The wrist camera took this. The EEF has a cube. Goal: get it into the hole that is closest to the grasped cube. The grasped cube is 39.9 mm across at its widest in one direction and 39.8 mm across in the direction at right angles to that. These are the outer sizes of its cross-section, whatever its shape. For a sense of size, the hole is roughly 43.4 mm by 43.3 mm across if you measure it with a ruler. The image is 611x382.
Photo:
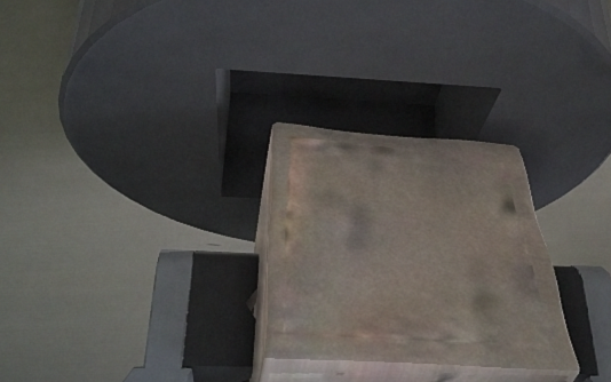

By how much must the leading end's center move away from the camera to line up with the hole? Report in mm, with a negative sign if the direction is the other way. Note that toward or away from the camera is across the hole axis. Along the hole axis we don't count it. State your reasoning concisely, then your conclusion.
Leading end at (375, 212), hole at (345, 148)
Gap along the axis ≈ 9.0 mm
Pushed straight in, it lands at (374, 166)
Its miss has a component of 18.1 px away from the camera
Scale that way ≈ 2.7 px/mm
Offset = 18.1 / 2.7 = 6.7 mm
Answer: -6.7
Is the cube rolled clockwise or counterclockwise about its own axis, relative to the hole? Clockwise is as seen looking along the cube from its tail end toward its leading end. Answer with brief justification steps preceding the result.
Across its leading end, its midline runs from (260, 203) to (485, 220)
Matched to the hole, that would run from (259, 208) to (486, 216)
So it's rolled about 3° clockwise
Answer: Clockwise
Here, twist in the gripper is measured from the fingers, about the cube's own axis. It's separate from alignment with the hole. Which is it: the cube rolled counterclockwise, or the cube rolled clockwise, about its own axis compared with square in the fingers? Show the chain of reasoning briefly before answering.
Across its leading end, its midline runs from (260, 203) to (485, 220)
Square in the fingers, that would run from (260, 206) to (486, 217)
So it's rolled about 2° clockwise
Answer: Clockwise
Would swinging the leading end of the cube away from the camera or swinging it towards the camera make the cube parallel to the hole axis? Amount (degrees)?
Towards, 15 degrees
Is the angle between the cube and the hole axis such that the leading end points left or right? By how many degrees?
Left, 3 degrees
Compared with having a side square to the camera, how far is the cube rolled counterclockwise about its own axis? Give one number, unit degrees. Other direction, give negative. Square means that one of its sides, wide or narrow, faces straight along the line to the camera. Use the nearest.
-14
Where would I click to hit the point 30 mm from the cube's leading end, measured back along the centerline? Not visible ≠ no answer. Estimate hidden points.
(389, 372)
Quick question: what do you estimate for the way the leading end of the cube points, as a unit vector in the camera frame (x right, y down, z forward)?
[-0.06, -0.68, 0.73]
